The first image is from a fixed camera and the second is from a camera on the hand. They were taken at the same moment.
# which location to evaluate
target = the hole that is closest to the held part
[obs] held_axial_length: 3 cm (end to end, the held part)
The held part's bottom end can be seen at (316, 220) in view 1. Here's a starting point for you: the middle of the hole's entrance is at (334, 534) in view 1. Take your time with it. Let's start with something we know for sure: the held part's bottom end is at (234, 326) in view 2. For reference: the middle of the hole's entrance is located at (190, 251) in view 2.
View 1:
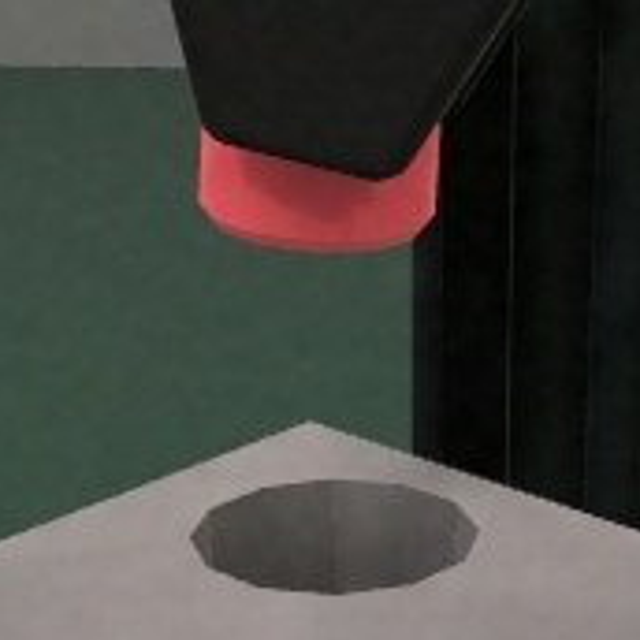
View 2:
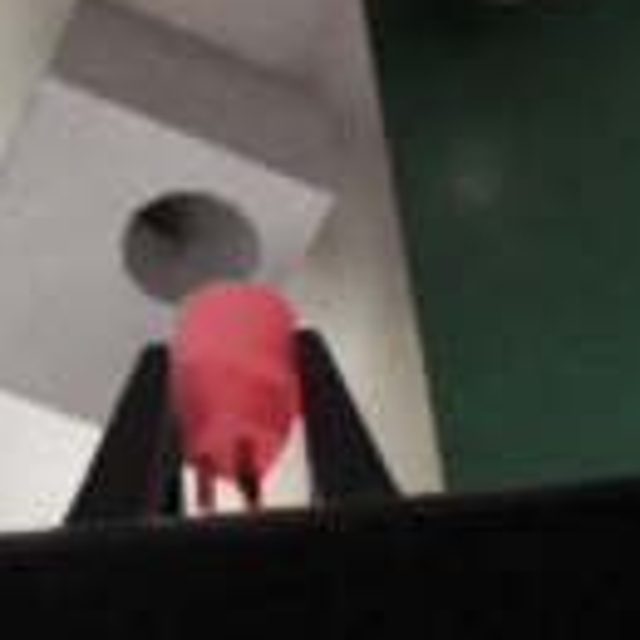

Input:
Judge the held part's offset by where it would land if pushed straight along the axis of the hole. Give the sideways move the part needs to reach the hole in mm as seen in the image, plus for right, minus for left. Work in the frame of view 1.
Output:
+0.9 mm

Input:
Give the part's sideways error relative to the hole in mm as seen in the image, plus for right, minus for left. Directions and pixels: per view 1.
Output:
-0.9 mm

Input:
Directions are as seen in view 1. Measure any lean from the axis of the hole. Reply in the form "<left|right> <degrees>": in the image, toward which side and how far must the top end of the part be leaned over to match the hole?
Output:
left 4.3

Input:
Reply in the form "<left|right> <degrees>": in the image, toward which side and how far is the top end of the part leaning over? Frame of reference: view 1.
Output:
right 4.3

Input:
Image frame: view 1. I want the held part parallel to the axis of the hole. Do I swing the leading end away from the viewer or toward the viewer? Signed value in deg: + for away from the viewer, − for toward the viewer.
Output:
0.3

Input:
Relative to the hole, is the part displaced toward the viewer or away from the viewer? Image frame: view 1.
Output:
Away from the viewer

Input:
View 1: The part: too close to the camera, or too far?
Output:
Too far
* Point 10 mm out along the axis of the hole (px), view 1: (332, 410)
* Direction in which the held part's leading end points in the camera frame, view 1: [-0.05, 0.88, 0.47]
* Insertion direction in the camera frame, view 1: [0.02, 0.88, 0.47]
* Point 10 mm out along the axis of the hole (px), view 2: (187, 291)
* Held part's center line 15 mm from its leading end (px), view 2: (235, 410)
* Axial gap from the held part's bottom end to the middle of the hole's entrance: 22.1 mm
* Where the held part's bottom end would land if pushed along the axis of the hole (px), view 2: (236, 233)
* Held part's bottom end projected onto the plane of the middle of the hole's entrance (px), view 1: (322, 494)

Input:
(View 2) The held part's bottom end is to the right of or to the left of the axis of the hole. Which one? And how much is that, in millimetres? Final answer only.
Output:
Right, 6.9 mm

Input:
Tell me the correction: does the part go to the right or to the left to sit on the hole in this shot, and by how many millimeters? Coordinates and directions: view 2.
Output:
To the left, 6.9 millimeters
